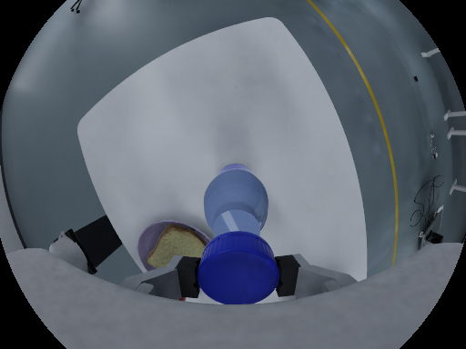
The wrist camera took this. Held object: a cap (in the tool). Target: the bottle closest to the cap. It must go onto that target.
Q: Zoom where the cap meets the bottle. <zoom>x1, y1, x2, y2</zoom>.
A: <zoom>160, 190, 300, 330</zoom>
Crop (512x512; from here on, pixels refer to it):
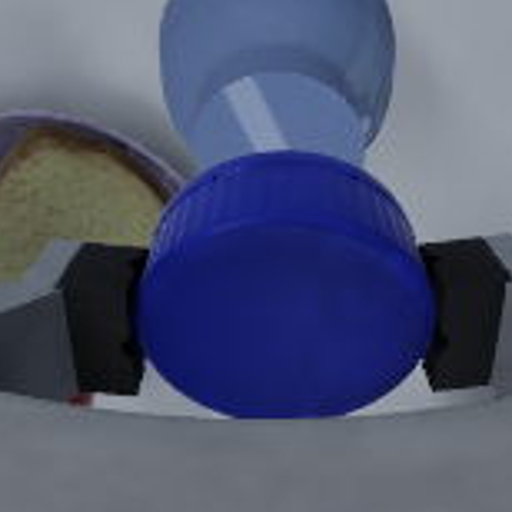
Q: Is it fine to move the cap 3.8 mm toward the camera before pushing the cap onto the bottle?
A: No. Swing the cap's tail end 2° away from the camera, pivoting on its leading end. Then make that move, and guide it straight on.
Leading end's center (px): (283, 263)
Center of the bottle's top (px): (280, 150)
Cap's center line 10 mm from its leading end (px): (284, 302)
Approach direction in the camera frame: [0.00, -0.13, 0.99]
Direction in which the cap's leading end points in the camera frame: [0.02, -0.09, 1.00]
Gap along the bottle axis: 32.3 mm
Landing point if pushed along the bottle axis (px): (280, 167)
